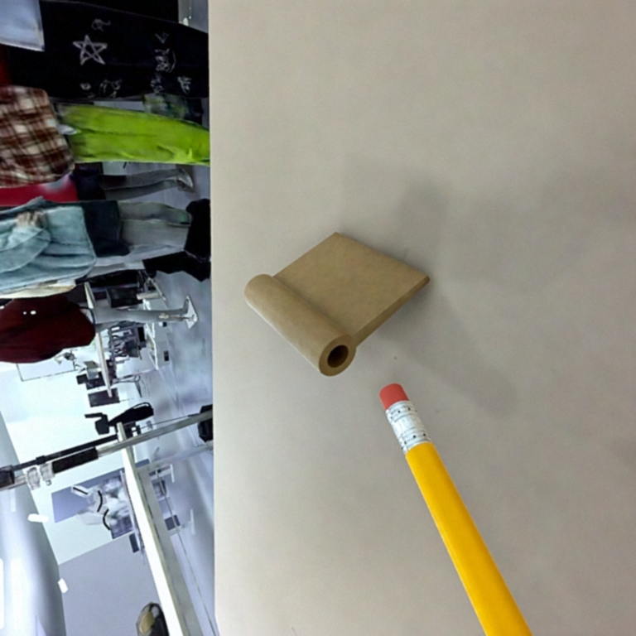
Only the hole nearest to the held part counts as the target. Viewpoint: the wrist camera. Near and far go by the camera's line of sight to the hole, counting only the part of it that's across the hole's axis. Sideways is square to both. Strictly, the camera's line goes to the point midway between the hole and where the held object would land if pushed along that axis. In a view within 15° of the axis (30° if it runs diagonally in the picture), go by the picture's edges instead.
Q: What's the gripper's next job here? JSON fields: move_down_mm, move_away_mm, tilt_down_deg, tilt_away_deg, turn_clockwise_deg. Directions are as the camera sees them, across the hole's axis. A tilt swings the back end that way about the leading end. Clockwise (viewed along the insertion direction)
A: {"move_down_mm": 2.2, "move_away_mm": 8.7, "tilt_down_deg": -21, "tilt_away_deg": 4, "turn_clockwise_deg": 0}
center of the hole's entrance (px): (338, 356)
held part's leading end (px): (390, 390)
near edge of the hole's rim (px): (331, 350)
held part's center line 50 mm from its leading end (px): (495, 606)
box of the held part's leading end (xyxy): [378, 382, 401, 398]
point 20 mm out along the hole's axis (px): (377, 389)
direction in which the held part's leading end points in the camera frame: [-0.25, -0.65, 0.72]
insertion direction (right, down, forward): [-0.56, -0.43, 0.71]
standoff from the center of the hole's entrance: 28.7 mm
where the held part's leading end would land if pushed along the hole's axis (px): (328, 340)
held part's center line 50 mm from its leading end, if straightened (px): (578, 545)
